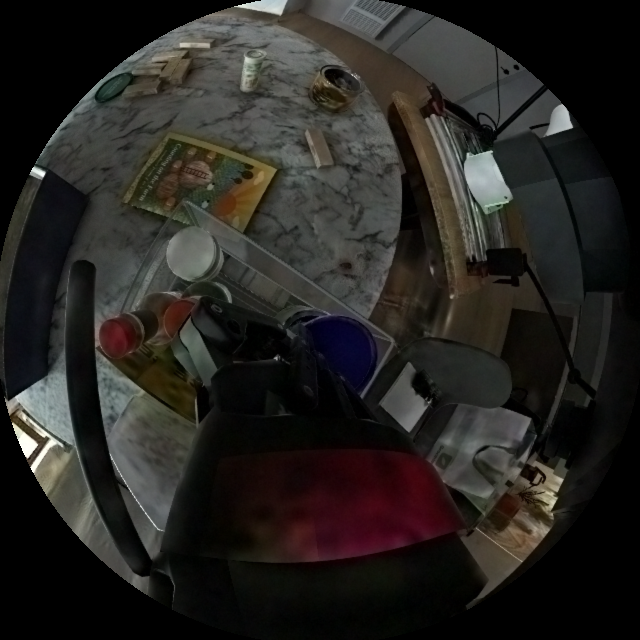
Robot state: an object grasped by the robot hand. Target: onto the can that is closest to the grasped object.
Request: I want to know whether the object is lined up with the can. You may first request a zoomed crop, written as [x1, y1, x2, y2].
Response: [210, 260, 390, 440]
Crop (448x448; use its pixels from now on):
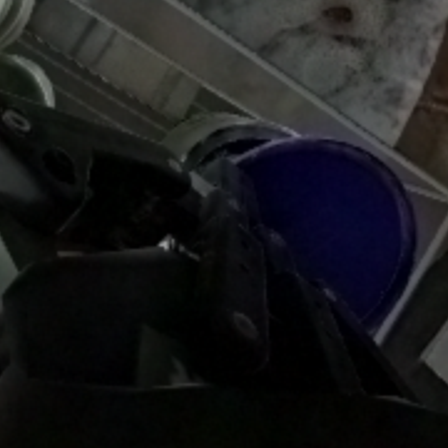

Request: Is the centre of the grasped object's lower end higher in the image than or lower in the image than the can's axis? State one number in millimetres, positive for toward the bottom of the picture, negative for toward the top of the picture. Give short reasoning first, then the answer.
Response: Leading end at [297, 253], can at [252, 212]
Gap along the axis ≈ 69.9 mm
Pushed straight on, it lands at [236, 206]
Its miss has a component of 7.0 px toward the top of the picture
Scale that way ≈ 2.06 px/mm
Offset = 7.0 / 2.06 = 3.4 mm
So: -3.4

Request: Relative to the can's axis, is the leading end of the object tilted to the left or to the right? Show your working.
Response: Leading end at [297, 253]
10 mm back along its center line: [305, 265]
If it were straight, that would be at [309, 262]
The difference has a component of 3.5 px to the left
At about 2.73 px/mm, that's 3.5 / 2.73 = 1.3 mm
Its tail end leans asin(1.3 / 10) = 7° that way, so its leading end points to the right
So: right

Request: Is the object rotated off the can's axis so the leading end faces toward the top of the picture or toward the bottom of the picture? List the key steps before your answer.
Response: Leading end at [297, 253]
10 mm back along its center line: [305, 265]
If it were straight, that would be at [309, 262]
The difference has a component of 2.8 px toward the bottom of the picture
At about 2.77 px/mm, that's 2.8 / 2.77 = 1.0 mm
Its tail end leans asin(1.0 / 10) = 6° that way, so its leading end points toward the top of the picture
So: up

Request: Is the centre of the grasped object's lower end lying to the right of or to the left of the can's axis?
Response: left

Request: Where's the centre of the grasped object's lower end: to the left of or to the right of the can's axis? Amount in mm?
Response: 7.7 mm left
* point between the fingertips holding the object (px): [215, 187]
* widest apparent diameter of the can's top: 180 px
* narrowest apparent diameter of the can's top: 165 px
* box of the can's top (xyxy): [163, 121, 333, 295]
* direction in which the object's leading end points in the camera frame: [-0.24, -0.25, 0.94]
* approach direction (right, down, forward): [-0.37, -0.14, 0.92]
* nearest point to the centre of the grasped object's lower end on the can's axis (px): [316, 259]
